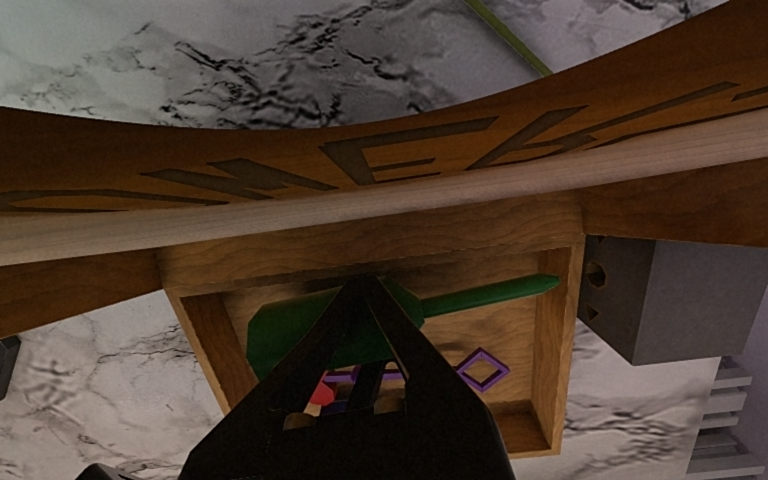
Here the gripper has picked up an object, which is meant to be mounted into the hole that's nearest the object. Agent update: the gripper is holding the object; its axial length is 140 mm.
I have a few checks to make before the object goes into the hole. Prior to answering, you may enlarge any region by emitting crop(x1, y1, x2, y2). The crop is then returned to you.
crop(500, 160, 670, 330)
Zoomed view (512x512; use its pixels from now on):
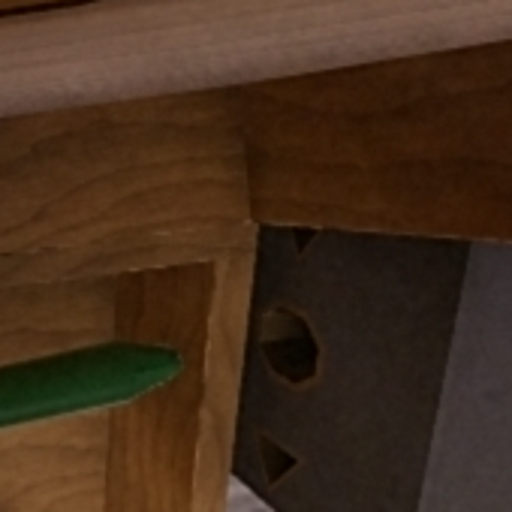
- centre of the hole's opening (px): (287, 345)
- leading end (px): (175, 359)
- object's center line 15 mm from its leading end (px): (72, 381)
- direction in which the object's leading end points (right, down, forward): [0.96, -0.24, -0.11]
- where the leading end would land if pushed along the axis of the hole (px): (310, 341)
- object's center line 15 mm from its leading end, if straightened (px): (72, 372)

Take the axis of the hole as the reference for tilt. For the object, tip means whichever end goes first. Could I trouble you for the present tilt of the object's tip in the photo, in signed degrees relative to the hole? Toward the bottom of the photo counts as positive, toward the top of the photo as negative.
-5.1°

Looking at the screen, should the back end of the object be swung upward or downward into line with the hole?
upward

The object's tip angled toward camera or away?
toward

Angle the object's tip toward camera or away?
away

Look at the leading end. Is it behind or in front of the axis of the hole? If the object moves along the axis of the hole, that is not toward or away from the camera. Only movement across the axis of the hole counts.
in front

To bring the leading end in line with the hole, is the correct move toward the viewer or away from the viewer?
away

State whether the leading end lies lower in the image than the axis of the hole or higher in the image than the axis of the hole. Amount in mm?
0.1 mm higher

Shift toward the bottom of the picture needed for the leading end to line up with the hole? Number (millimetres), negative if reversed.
0.1
